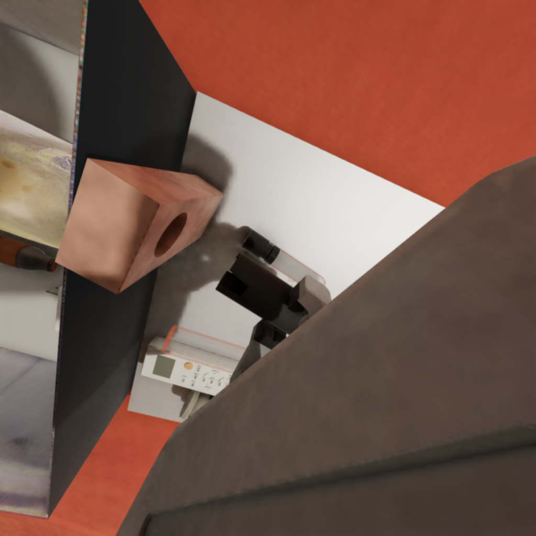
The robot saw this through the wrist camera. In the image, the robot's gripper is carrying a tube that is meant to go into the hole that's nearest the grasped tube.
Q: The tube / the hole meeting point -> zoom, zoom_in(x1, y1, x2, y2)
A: zoom_in(120, 160, 330, 370)
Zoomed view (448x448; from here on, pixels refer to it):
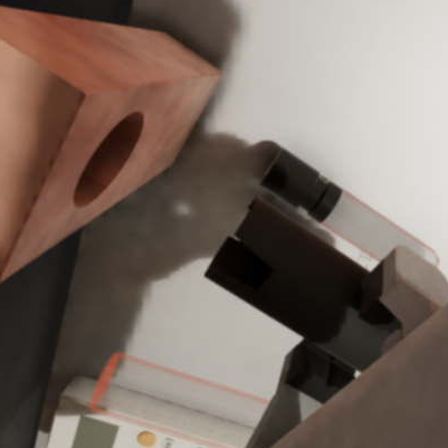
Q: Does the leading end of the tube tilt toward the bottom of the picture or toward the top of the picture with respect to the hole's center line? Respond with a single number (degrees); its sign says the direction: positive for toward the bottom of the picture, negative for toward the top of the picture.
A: -1
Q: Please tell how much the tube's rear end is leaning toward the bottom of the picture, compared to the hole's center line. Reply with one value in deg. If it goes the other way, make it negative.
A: 1
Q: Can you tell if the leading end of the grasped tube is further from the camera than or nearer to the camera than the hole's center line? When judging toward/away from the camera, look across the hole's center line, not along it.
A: Further
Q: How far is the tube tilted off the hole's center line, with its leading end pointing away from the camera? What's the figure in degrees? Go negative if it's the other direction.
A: -1
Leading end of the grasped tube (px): (230, 235)
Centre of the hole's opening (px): (110, 159)
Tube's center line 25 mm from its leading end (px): (306, 283)
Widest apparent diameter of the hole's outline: 115 px
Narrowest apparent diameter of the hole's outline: 32 px
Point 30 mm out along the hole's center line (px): (216, 224)
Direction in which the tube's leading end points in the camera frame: [-0.81, -0.55, -0.19]
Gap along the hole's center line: 34.9 mm
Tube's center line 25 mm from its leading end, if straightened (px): (307, 282)
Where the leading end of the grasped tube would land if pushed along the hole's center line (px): (113, 163)
